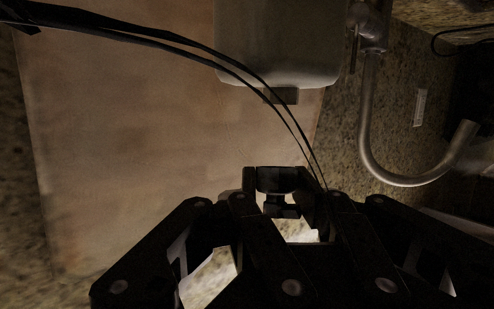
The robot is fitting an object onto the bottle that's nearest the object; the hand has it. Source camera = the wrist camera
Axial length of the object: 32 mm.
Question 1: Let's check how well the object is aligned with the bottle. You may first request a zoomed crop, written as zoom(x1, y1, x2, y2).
zoom(190, 60, 390, 260)
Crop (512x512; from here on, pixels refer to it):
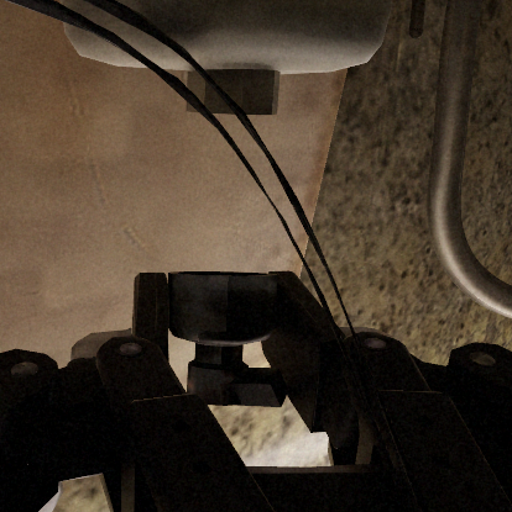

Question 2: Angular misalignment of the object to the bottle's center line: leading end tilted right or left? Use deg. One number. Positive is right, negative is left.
-0.7

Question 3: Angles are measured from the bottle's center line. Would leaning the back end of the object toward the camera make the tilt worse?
Yes

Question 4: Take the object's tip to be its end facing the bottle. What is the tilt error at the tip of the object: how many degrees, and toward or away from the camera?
11.2° away from the camera
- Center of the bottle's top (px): (231, 112)
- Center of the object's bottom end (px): (222, 271)
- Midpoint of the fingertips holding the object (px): (213, 305)
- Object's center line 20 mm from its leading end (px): (218, 355)
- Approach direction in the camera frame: [0.03, -0.97, -0.22]
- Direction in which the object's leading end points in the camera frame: [0.04, -1.00, -0.03]
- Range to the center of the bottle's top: 15.2 cm
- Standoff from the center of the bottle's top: 37 mm
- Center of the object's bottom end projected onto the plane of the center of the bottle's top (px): (231, 112)
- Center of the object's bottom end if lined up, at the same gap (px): (222, 276)
